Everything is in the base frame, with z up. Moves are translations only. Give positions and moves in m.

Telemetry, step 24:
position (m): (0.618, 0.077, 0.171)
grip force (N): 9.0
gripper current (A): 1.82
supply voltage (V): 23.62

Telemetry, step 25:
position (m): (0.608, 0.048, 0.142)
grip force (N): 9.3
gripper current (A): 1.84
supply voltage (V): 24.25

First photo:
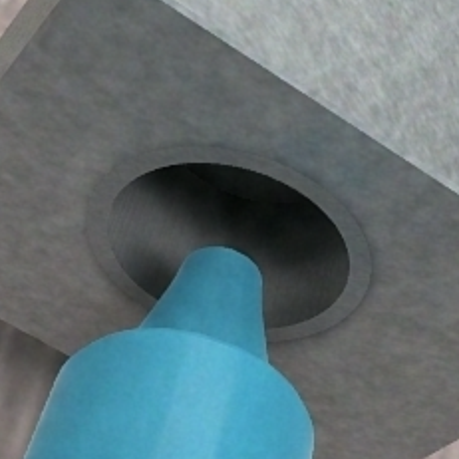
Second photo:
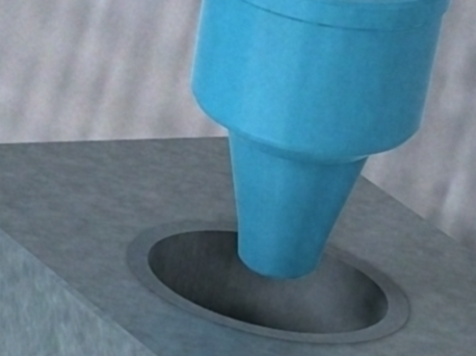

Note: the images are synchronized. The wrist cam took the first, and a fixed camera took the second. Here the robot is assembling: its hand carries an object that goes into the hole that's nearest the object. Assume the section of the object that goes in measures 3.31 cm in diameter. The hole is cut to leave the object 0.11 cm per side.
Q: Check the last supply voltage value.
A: 24.25 V
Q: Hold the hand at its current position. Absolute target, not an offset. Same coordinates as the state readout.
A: (0.608, 0.048, 0.142)
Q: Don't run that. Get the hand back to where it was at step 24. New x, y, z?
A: (0.618, 0.077, 0.171)
